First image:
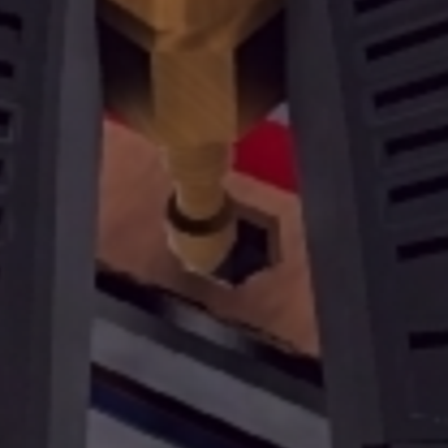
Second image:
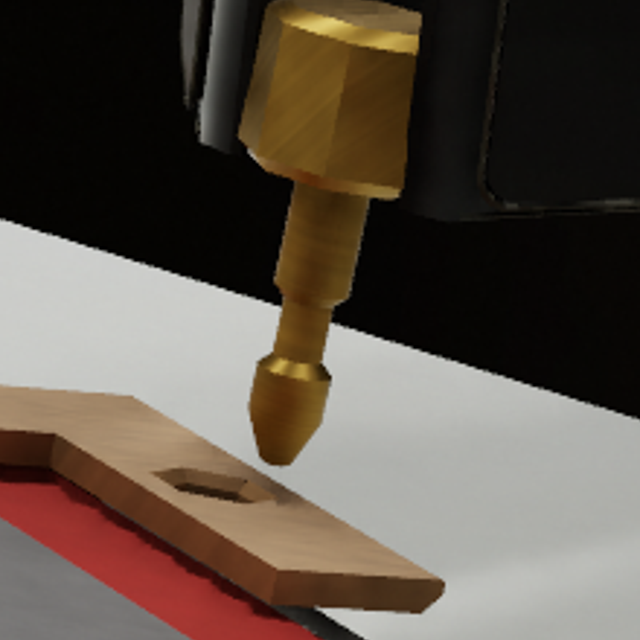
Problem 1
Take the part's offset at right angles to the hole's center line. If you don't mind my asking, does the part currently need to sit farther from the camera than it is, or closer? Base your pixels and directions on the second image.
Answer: closer

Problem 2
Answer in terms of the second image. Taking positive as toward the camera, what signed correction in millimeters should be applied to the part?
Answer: +2.2 mm

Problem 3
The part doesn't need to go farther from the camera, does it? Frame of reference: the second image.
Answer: No, it doesn't.

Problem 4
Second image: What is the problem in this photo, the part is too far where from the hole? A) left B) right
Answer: B

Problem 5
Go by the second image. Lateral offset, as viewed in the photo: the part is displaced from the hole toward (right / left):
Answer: Right

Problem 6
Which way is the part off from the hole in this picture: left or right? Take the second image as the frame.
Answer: right
